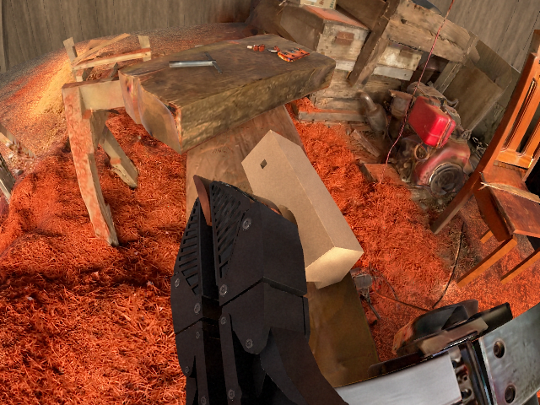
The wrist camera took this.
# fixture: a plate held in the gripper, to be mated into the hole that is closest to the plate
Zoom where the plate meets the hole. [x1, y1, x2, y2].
[140, 150, 320, 330]
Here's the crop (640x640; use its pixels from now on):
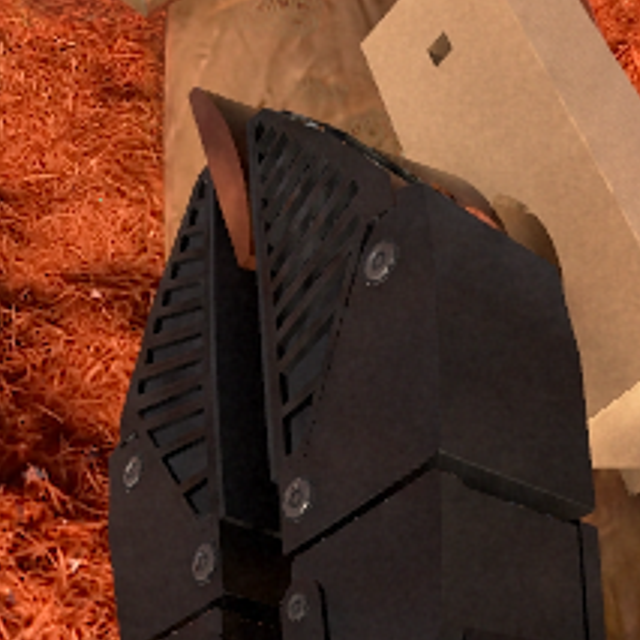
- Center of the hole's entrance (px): (534, 250)
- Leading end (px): (495, 236)
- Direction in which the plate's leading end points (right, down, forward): [0.59, 0.19, 0.78]
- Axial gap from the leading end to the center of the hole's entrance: 15.4 mm
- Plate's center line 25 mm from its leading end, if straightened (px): (408, 212)
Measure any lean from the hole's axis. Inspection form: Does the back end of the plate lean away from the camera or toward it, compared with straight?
The back end leans 9° toward the camera.
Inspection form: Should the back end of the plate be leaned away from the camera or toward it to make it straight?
The back end should be leaned 9° away from the camera.
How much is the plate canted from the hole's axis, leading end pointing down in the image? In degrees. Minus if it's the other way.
0
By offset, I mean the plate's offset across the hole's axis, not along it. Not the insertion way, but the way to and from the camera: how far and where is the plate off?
2.0 mm too close to the camera
